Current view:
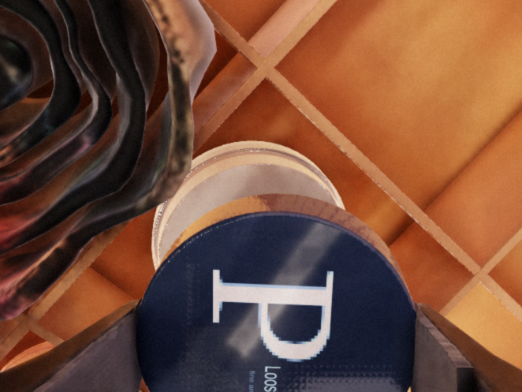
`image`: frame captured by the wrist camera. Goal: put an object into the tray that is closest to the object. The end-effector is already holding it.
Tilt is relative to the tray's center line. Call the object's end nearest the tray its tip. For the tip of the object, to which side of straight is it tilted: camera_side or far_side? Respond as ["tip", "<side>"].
["tip", "far_side"]
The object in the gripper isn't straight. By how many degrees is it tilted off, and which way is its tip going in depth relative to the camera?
5°, tip away from the camera
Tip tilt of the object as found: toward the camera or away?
As found, the tip is tilted 5° away from the camera.
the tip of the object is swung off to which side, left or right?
right
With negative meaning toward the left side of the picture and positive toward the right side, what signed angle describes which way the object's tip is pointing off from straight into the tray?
+11°
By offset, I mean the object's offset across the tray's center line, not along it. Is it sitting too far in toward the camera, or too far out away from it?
Too far out away from it
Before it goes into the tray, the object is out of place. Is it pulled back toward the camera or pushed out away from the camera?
Pushed out
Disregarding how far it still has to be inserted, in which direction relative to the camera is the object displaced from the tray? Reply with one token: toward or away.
away
